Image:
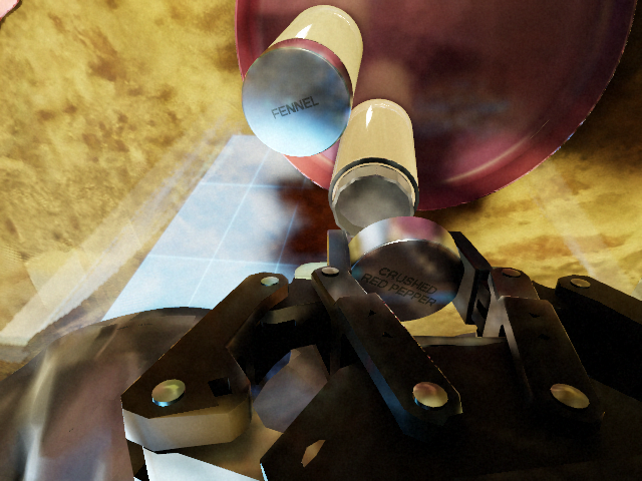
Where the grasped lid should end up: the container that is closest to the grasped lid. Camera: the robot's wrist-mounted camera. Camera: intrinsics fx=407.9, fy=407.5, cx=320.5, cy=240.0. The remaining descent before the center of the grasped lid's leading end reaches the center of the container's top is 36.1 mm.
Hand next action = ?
Tilt the grasped lid's rear end 8° left and 2° closer to the camera, pivoting on its leading end. Shift the grasped lid 11.3 mm left and 1.1 mm farther from the camera. Then push it straight on.
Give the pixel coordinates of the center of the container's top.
(372, 210)
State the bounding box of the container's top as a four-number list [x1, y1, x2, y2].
[331, 174, 414, 242]
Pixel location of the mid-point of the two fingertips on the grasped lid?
(390, 251)
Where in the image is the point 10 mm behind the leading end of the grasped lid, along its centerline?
(402, 279)
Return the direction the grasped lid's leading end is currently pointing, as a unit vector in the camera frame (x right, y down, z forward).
[-0.01, -0.65, 0.76]
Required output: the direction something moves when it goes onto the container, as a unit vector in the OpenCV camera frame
[0.13, -0.62, 0.78]
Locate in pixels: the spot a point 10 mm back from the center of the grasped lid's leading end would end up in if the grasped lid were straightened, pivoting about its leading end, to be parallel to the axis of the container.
(399, 279)
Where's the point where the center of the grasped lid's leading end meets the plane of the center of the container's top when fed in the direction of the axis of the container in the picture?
(397, 209)
